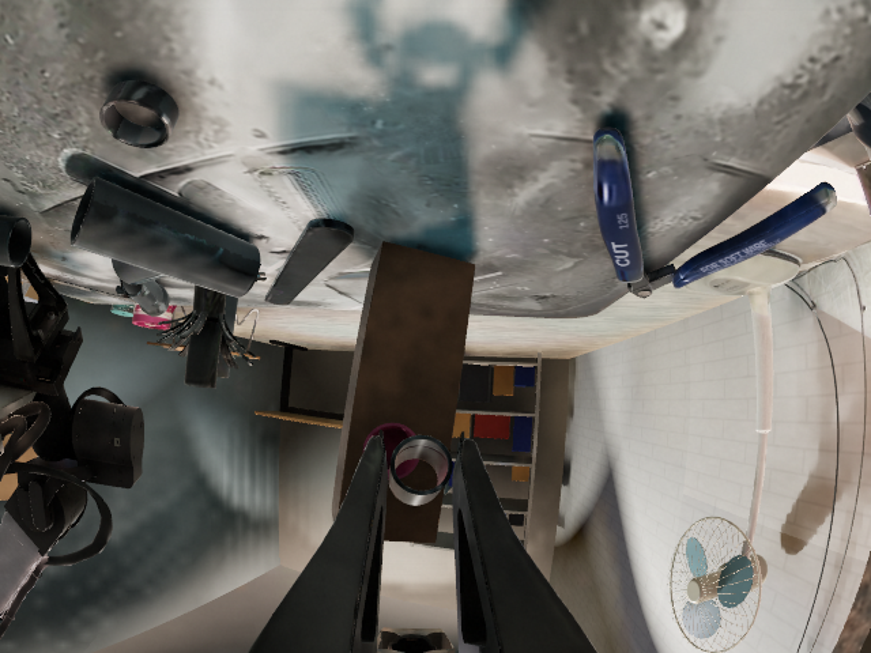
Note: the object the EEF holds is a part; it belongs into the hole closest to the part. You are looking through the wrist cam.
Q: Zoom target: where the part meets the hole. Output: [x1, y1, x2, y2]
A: [320, 380, 500, 560]
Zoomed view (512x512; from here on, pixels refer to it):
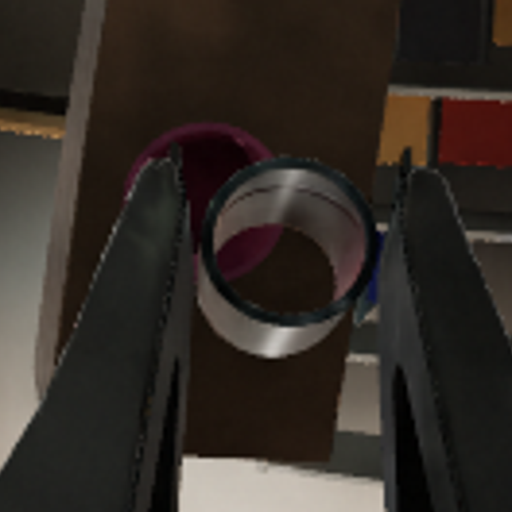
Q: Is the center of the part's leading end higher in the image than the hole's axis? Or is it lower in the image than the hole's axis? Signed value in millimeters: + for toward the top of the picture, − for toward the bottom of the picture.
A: -6.2
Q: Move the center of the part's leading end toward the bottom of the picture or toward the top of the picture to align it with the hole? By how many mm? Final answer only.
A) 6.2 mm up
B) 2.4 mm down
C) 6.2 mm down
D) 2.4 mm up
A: A
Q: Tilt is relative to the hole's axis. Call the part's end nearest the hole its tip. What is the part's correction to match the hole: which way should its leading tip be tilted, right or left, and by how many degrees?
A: Left, 8 degrees
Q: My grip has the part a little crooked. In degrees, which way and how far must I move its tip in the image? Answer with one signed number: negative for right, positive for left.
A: 8°
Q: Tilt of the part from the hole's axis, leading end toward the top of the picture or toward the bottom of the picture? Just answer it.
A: down
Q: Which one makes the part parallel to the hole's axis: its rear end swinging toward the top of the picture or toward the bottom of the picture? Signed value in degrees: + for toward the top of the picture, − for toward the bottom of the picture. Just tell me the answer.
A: -26
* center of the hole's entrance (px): [206, 204]
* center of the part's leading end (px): [271, 285]
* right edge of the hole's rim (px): [279, 201]
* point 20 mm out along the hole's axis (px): [235, 230]
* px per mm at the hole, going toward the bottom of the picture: 6.5
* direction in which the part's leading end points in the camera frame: [-0.13, 0.57, 0.81]
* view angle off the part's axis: 13 degrees
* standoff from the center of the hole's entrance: 25.9 mm
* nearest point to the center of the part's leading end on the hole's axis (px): [246, 239]
